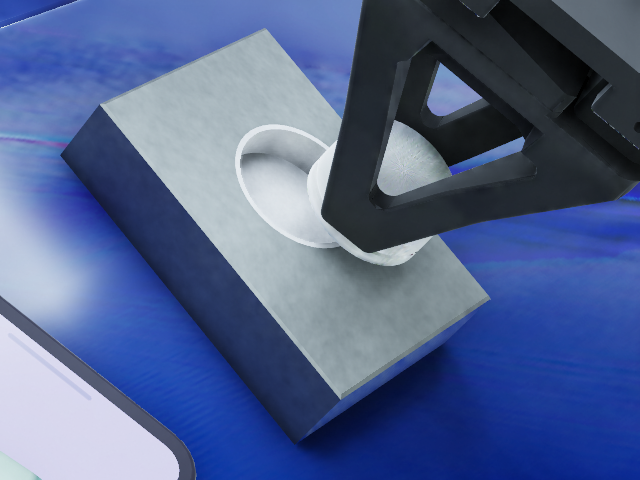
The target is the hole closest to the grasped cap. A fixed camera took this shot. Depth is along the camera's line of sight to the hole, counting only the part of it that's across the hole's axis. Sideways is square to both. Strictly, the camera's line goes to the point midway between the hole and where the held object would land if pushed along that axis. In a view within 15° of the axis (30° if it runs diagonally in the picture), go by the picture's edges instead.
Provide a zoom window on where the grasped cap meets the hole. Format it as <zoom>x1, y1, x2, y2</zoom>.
<zoom>160, 60, 500, 400</zoom>
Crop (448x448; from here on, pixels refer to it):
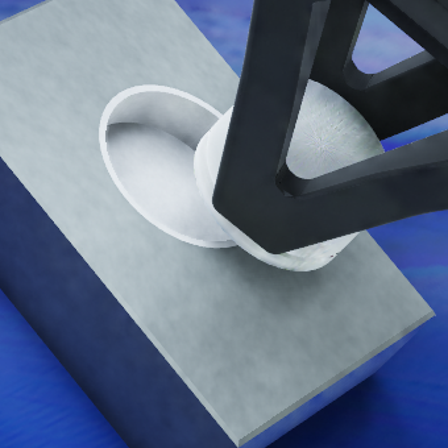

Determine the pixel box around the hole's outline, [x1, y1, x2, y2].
[105, 91, 262, 241]

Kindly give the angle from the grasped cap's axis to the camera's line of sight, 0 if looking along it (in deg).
51.4

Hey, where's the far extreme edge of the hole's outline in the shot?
(225, 123)

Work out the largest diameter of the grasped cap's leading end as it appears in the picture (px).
177

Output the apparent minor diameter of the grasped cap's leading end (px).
110

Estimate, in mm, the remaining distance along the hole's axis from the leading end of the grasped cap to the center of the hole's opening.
4.9 mm

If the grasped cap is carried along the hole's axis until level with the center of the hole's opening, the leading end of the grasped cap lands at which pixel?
(254, 212)

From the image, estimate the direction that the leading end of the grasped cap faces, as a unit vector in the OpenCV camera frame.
[-0.54, 0.55, 0.64]

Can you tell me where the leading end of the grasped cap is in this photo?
(269, 196)

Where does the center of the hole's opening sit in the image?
(184, 165)

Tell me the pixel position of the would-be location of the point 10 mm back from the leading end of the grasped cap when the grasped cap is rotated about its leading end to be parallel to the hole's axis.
(299, 164)

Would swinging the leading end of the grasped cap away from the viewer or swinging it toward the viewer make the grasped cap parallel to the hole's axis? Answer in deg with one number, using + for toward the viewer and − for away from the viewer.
-1.4

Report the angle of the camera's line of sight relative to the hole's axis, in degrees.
49.4
